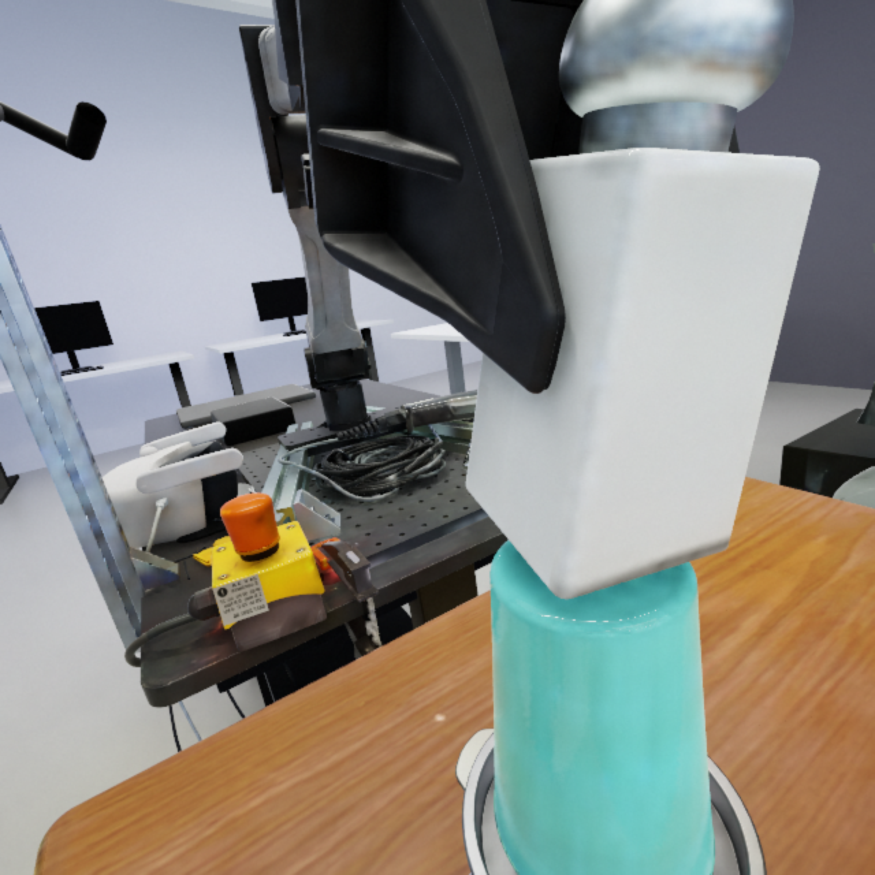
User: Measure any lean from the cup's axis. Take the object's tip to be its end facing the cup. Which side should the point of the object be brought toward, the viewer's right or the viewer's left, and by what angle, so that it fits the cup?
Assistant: The viewer's right, 10°
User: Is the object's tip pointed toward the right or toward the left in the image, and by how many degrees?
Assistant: Toward the left, 10°
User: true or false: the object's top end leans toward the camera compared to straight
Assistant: true
